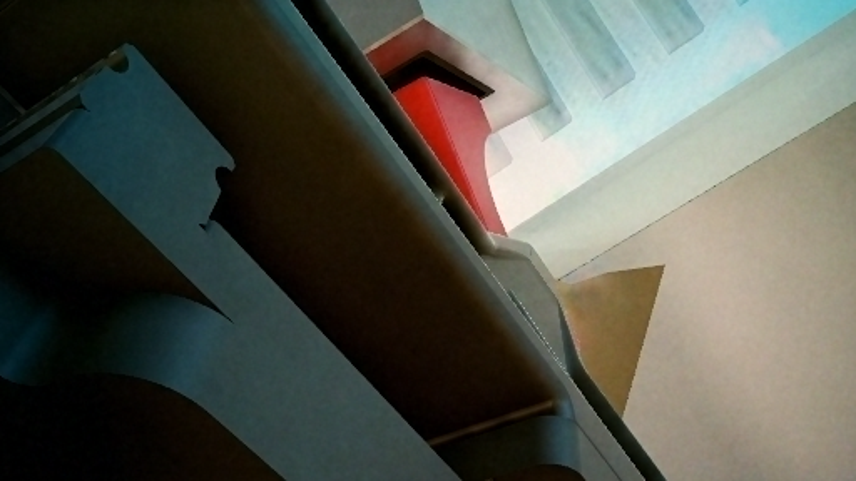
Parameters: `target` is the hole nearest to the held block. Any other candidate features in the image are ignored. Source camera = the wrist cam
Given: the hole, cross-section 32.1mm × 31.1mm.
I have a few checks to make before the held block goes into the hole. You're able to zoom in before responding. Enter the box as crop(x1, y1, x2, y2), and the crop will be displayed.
crop(170, 0, 550, 380)
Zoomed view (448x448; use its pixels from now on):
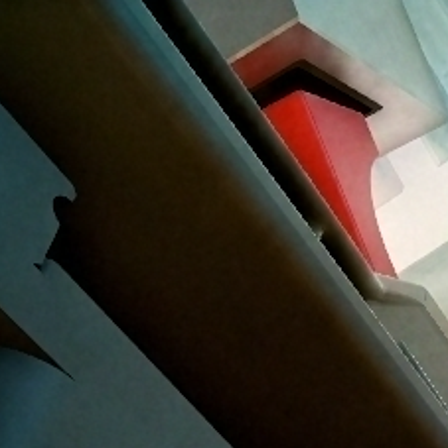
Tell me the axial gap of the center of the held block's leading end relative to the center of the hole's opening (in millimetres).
2.0
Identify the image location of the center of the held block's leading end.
(263, 138)
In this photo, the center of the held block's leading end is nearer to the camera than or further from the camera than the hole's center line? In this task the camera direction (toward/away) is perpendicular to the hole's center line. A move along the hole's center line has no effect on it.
nearer
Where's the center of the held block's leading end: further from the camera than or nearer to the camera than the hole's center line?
nearer
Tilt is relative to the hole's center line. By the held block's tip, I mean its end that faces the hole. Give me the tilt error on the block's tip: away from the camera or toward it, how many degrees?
Toward the camera, 6°
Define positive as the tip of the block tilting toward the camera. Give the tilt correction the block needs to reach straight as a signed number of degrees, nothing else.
-6
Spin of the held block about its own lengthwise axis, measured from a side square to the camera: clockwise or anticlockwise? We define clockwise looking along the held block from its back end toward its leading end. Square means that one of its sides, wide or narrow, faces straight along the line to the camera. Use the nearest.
anticlockwise
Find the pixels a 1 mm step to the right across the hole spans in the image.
5.5
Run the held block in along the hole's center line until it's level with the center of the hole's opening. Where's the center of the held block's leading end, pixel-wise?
(260, 128)
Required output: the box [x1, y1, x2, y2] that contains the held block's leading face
[154, 86, 363, 179]
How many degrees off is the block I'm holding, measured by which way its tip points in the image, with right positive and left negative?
-2°
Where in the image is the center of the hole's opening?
(265, 131)
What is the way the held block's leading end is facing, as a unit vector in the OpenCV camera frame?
[-0.36, -0.92, 0.14]
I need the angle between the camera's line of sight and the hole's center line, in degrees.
67
